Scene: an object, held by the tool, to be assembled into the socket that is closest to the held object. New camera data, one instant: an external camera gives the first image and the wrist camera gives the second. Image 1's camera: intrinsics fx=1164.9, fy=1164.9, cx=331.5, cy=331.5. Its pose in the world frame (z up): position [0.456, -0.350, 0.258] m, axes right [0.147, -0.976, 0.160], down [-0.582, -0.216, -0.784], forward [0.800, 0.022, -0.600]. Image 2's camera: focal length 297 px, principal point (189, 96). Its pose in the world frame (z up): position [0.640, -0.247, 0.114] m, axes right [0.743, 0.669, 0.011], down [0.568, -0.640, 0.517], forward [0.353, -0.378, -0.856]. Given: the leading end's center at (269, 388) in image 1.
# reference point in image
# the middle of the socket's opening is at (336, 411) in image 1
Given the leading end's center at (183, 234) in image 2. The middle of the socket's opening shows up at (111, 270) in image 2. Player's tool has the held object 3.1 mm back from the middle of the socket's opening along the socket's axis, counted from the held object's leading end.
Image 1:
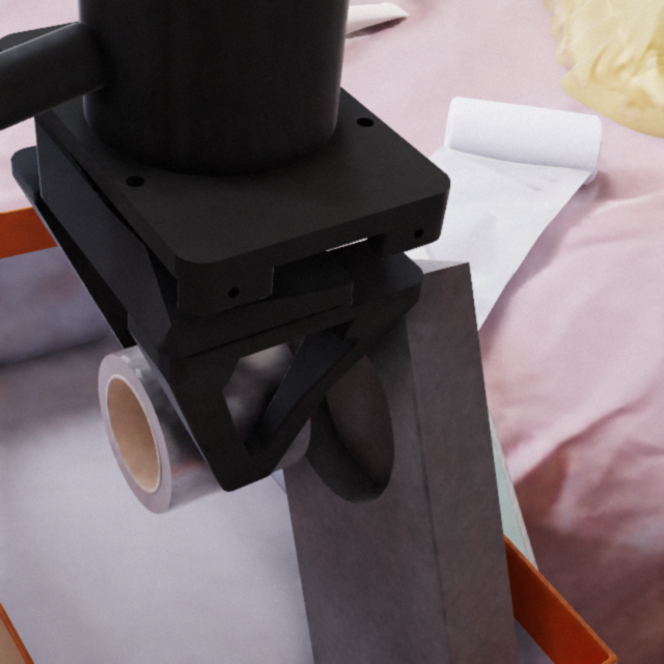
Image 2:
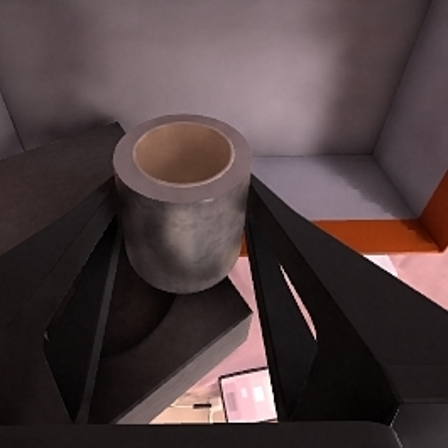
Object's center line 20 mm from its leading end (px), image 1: (207, 409)
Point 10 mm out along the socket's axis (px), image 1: (304, 421)
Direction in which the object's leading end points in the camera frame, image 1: [0.83, -0.27, 0.48]
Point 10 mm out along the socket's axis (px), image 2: (107, 255)
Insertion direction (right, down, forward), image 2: [0.00, 0.86, 0.52]
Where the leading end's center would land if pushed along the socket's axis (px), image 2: (183, 239)
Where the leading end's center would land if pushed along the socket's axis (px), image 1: (278, 385)

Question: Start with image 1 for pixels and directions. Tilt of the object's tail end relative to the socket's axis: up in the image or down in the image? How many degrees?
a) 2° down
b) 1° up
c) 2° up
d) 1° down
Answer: a

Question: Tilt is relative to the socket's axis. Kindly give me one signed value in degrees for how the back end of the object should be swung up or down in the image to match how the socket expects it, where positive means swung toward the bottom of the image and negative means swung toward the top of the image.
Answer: -2°

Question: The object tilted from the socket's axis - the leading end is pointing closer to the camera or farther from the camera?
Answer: Closer

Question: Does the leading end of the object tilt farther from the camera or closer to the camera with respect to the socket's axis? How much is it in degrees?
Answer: 2° closer

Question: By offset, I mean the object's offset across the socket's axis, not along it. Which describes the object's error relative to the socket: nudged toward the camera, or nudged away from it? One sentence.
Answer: It's nudged away from the camera.

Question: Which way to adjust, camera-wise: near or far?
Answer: Near.

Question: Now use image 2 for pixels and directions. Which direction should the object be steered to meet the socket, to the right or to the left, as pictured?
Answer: It should be steered to the left.

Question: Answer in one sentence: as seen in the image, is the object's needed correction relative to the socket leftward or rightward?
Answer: Its needed correction is leftward.

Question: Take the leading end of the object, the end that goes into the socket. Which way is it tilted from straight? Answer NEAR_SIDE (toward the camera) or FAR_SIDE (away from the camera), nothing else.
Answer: NEAR_SIDE

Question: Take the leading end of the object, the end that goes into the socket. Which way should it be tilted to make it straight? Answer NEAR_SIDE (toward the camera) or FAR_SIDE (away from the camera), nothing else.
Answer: FAR_SIDE

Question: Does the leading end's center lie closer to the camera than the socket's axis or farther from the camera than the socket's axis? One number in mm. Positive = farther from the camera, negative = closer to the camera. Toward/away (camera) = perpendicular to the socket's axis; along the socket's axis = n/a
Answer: 6.2

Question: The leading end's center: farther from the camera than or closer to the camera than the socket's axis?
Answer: Farther
